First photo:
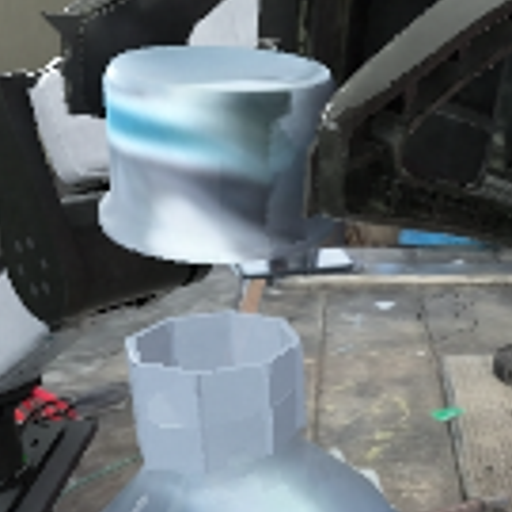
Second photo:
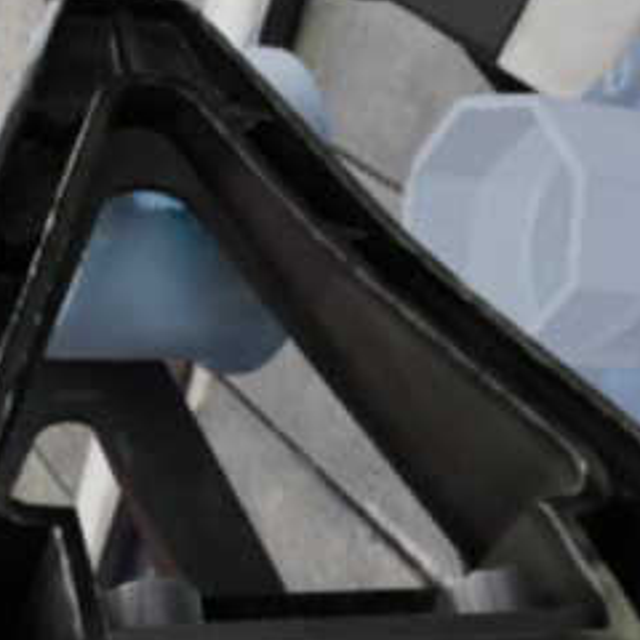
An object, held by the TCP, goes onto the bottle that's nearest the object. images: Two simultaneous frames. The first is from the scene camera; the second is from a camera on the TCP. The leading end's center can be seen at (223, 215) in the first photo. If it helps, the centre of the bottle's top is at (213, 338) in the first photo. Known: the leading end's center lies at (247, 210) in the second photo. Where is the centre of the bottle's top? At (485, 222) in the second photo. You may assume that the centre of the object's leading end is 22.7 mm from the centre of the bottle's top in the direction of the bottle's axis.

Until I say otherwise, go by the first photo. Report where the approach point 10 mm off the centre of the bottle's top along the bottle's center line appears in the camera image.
(207, 280)
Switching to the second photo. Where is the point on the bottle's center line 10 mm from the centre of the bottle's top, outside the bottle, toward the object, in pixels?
(408, 211)
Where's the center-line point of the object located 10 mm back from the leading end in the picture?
(155, 199)
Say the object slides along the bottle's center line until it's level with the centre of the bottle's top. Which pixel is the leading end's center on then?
(423, 233)
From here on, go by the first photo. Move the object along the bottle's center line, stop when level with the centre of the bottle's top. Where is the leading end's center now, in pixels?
(236, 357)
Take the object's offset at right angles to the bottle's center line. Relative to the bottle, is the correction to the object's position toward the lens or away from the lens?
Away from the lens
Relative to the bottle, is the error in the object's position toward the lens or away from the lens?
Toward the lens
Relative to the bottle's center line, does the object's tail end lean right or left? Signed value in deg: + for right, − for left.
1
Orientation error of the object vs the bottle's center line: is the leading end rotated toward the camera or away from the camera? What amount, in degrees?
away, 8°
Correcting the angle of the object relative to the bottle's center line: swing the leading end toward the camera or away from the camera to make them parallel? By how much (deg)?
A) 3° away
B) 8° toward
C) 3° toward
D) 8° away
B
